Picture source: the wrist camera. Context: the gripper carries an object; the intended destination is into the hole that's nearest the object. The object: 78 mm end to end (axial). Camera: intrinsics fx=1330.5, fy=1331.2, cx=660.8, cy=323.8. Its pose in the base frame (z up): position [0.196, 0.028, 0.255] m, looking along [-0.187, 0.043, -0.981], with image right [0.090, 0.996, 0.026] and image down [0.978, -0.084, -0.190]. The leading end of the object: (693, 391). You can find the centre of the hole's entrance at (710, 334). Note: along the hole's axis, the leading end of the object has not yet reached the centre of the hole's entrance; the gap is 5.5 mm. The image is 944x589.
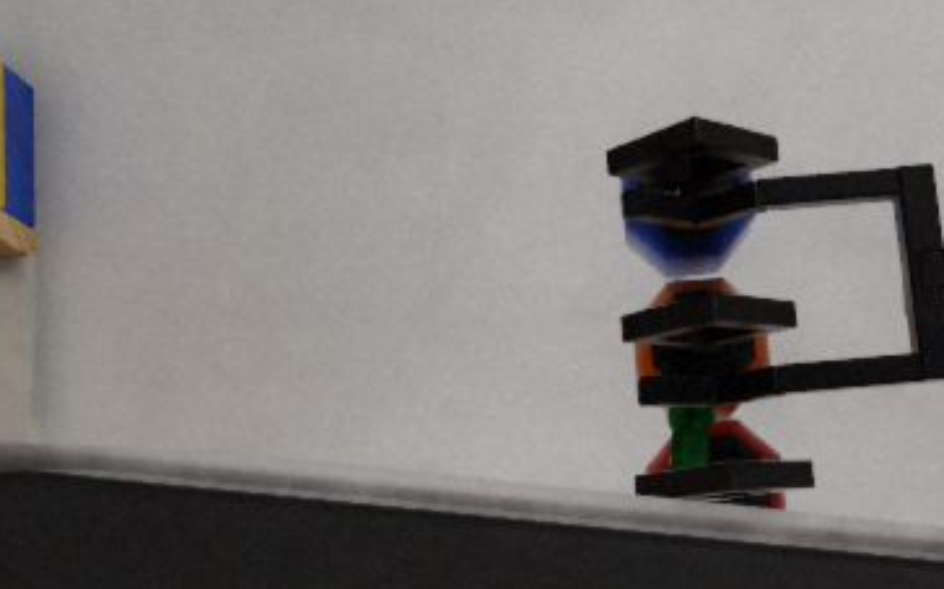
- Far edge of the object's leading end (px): (693, 390)

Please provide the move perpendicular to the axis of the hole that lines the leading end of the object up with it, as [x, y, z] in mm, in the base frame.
[0.1, 2.1, 4.7]

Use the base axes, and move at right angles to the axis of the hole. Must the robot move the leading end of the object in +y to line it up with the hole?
Yes

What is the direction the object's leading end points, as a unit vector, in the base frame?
[-0.97, 0.15, 0.20]

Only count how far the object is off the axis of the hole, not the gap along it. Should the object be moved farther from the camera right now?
No

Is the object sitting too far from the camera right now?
Yes

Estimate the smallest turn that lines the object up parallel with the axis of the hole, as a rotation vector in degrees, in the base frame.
[0, -10, 9]
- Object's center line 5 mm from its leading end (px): (690, 437)
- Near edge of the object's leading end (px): (692, 393)
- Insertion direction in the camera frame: [-0.09, -0.98, 0.17]

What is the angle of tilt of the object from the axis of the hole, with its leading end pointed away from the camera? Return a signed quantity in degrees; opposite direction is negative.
-10
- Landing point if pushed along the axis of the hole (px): (688, 343)
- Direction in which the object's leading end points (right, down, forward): [0.07, -1.00, 0.00]
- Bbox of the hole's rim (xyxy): [654, 325, 765, 343]
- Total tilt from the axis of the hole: 13°
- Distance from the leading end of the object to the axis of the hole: 5.2 mm
